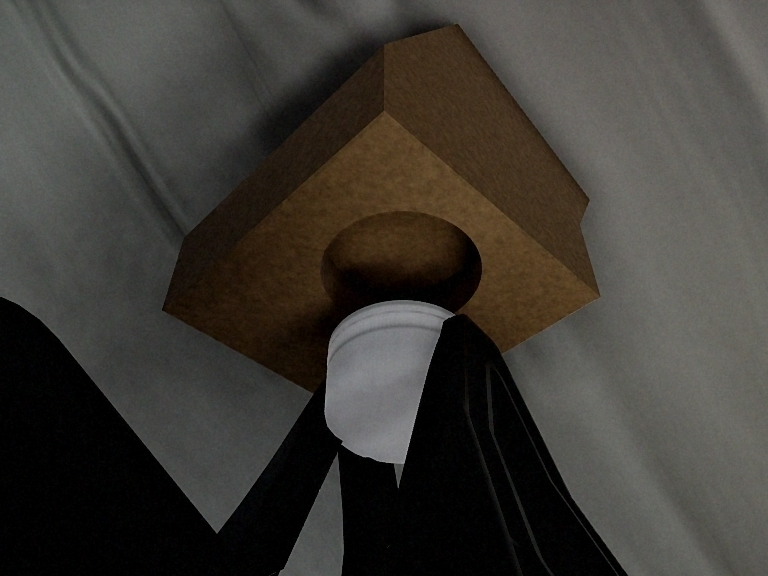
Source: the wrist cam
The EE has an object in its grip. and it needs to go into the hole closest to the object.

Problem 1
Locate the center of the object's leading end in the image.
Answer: (401,349)
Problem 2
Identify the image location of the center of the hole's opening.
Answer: (400,273)
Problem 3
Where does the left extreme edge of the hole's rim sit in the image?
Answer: (320,275)
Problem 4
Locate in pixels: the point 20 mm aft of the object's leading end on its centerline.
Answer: (403,425)
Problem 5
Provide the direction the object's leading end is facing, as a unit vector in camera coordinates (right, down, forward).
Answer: [0.00, -0.71, 0.70]
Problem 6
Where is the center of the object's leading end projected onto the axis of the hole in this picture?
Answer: (401,314)
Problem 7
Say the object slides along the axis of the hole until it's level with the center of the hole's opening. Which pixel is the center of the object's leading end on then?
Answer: (400,309)
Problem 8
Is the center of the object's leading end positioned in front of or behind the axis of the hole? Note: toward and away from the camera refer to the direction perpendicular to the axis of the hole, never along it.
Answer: Behind
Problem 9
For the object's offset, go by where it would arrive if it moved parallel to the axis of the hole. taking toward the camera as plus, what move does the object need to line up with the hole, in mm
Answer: +12 mm
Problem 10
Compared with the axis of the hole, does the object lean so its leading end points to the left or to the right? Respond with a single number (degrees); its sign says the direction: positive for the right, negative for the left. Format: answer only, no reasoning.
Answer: 0
